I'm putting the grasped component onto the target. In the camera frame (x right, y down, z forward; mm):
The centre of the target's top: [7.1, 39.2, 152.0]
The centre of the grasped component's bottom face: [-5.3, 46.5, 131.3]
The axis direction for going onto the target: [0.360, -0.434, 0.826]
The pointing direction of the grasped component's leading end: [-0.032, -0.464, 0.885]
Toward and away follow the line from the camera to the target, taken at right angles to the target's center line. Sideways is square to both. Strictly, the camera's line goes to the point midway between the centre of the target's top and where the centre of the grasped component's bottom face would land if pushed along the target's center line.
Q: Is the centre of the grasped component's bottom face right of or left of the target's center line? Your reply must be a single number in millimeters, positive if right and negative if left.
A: -4.6

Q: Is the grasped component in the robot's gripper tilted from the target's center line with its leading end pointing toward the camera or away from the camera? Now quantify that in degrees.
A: away, 8°

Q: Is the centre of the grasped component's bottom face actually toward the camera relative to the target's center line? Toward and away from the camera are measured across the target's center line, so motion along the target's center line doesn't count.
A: yes

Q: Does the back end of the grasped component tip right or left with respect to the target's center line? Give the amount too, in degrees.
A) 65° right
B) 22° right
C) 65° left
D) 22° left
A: B
